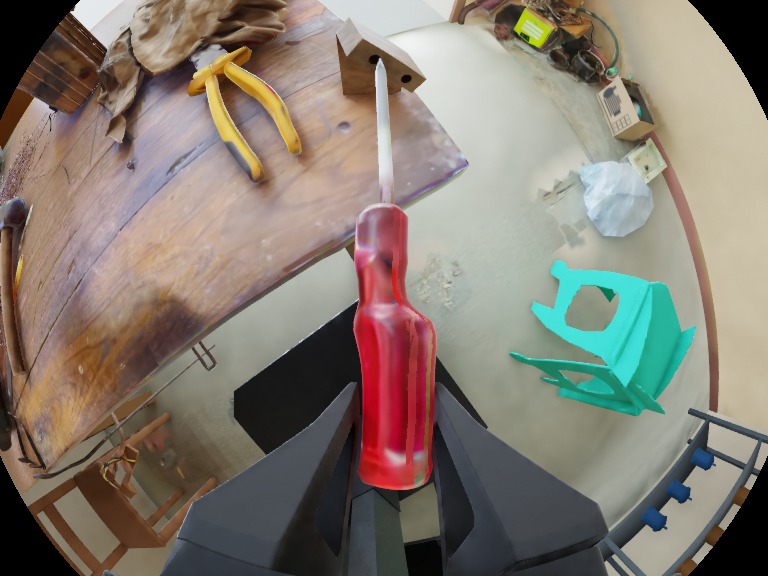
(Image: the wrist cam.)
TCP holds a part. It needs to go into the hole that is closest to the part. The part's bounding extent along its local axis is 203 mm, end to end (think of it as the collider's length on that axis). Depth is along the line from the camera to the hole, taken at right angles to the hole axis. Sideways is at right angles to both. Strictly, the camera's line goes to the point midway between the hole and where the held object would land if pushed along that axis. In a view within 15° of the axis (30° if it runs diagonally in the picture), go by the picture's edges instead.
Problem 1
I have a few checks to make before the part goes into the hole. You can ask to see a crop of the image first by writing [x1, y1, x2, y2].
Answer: [340, 10, 440, 110]
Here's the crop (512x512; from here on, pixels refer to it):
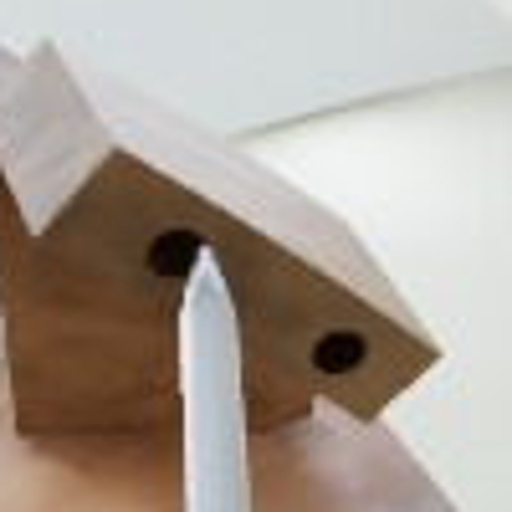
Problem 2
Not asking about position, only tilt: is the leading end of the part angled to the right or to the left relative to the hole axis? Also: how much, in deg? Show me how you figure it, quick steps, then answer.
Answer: Leading end at [204, 254]
30 mm back along its center line: [208, 426]
If it were straight, that would be at [286, 394]
The difference has a component of 84.3 px to the left
At about 10.37 px/mm, that's 84.3 / 10.37 = 8.1 mm
Its tail end leans asin(8.1 / 30) = 16° that way, so its leading end points to the right
So: right, 16°
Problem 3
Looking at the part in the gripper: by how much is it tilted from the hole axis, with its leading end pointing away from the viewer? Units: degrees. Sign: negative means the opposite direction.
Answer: -1
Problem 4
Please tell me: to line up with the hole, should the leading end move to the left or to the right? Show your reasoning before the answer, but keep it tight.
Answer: Leading end at [204, 254], hole at [177, 254]
Gap along the axis ≈ 1.8 mm
Pushed straight in, it lands at [200, 247]
Its miss has a component of 23.7 px to the right
Scale that way ≈ 9.12 px/mm
Offset = 23.7 / 9.12 = 2.6 mm
So: left
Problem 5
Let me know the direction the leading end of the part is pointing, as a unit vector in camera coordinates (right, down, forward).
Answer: [-0.02, -0.99, 0.15]
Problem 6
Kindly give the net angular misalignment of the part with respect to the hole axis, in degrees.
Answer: 16°
